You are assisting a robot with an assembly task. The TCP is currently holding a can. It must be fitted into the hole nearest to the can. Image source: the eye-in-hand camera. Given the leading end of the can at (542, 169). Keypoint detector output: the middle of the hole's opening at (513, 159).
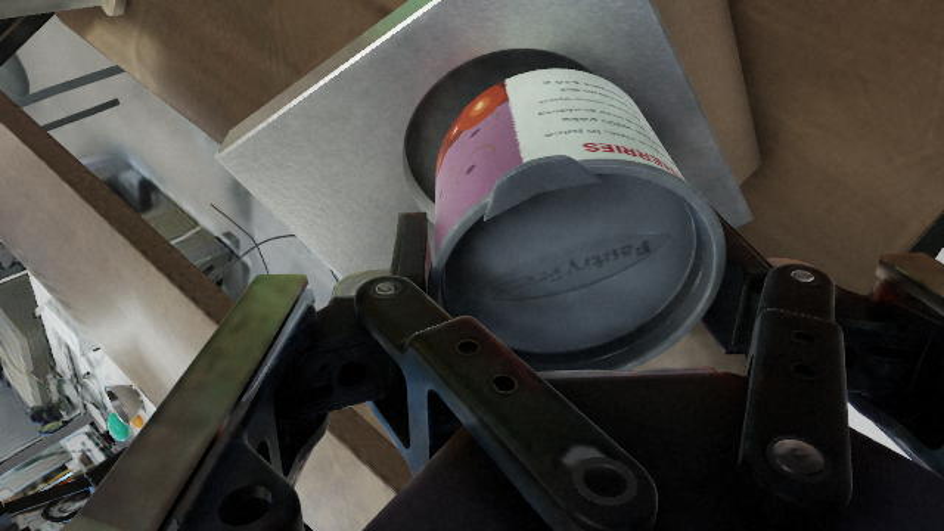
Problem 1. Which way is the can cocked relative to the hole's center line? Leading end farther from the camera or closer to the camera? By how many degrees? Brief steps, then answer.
Leading end at (542, 169)
50 mm back along its center line: (575, 286)
If it were straight, that would be at (570, 279)
The difference has a component of 7.5 px farther from the camera
At about 3.34 px/mm, that's 7.5 / 3.34 = 2.2 mm
Its rear end leans asin(2.2 / 50) = 3° that way, so its leading end points closer to the camera
Answer: Closer, 3°
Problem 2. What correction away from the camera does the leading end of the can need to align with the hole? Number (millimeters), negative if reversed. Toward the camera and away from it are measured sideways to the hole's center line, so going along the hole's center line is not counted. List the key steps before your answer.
Leading end at (542, 169), hole at (513, 159)
Gap along the axis ≈ 5.0 mm
Pushed straight in, it lands at (540, 161)
Its miss has a component of 7.7 px farther from the camera
Scale that way ≈ 3.0 px/mm
Offset = 7.7 / 3.0 = 2.6 mm
Answer: -2.6
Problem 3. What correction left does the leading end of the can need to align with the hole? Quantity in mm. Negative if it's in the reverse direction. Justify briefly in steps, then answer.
Leading end at (542, 169), hole at (513, 159)
Gap along the axis ≈ 5.0 mm
Pushed straight in, it lands at (540, 161)
Its miss has a component of 25.7 px right
Scale that way ≈ 3.43 px/mm
Offset = 25.7 / 3.43 = 7.5 mm
Answer: 7.5
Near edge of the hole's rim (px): (488, 51)
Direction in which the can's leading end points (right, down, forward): [-0.06, -0.65, 0.76]
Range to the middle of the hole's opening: 18.9 cm
